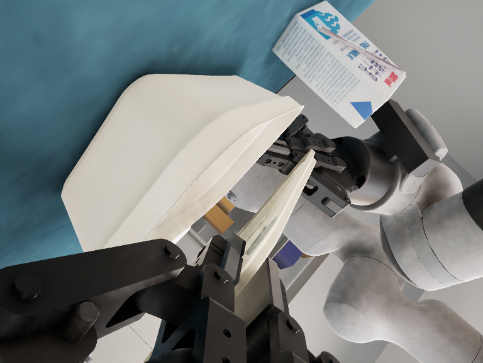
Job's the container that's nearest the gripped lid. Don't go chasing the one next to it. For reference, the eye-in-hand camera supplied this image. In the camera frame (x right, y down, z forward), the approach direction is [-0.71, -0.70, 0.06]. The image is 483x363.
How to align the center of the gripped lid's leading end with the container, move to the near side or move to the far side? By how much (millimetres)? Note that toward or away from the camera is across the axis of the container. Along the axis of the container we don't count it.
Unclear from this view: probably between 4.0 mm to the near side and 25.0 mm to the far side. A closer look or another angle would help.
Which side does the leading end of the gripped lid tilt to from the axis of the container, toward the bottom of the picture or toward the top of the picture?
Down
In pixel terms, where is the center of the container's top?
(221, 184)
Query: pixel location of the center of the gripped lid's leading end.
(236, 245)
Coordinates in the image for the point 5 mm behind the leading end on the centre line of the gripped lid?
(242, 250)
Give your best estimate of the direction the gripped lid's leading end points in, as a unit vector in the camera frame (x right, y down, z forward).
[-0.77, -0.63, 0.05]
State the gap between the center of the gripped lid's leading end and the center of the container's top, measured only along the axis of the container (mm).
35.6 mm
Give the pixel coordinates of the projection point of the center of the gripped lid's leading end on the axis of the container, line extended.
(258, 221)
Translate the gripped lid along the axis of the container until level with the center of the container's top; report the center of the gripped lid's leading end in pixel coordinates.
(197, 206)
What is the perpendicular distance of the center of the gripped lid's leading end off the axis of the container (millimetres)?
23.7 mm
